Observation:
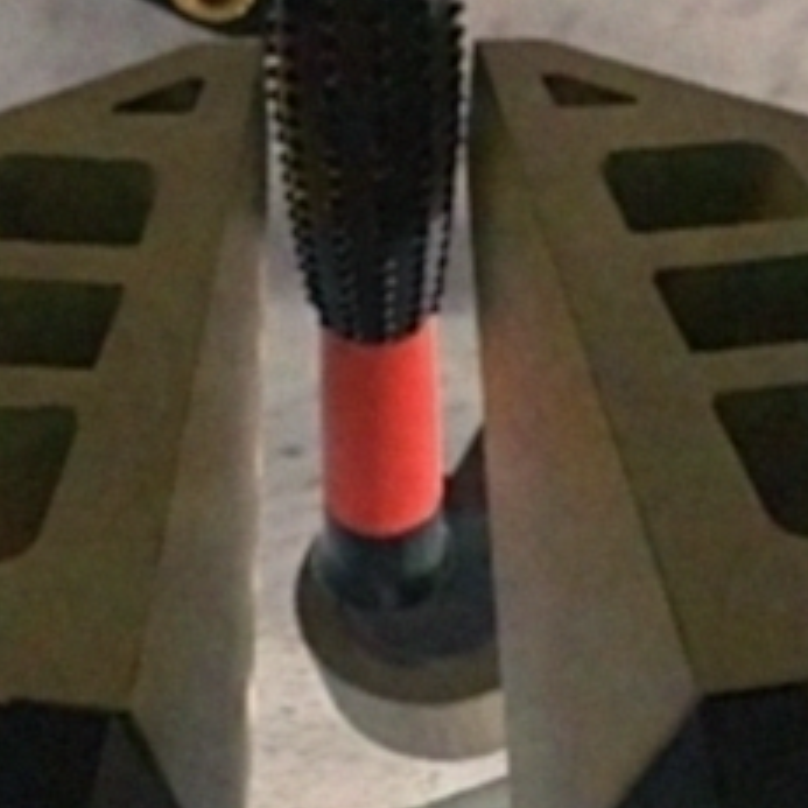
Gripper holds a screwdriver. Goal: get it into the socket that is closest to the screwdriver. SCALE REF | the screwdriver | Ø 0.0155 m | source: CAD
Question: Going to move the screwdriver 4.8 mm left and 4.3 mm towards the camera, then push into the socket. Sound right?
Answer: No. That move goes the wrong way. Swing the screwdriver's back end 7° left, pivoting on its leading end. Shift the screwdriver 4.8 mm right and 4.3 mm towards the camera. Then slide it straight in.
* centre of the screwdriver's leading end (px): (383, 561)
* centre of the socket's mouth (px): (435, 584)
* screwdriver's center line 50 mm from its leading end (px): (374, 293)
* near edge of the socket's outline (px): (457, 655)
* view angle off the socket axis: 28°

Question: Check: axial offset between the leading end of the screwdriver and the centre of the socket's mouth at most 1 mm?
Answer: yes
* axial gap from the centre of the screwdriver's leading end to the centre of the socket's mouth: 0.8 mm
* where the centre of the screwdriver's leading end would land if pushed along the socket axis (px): (384, 564)
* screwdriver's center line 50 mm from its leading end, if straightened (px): (302, 296)
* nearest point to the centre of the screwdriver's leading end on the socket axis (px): (434, 581)
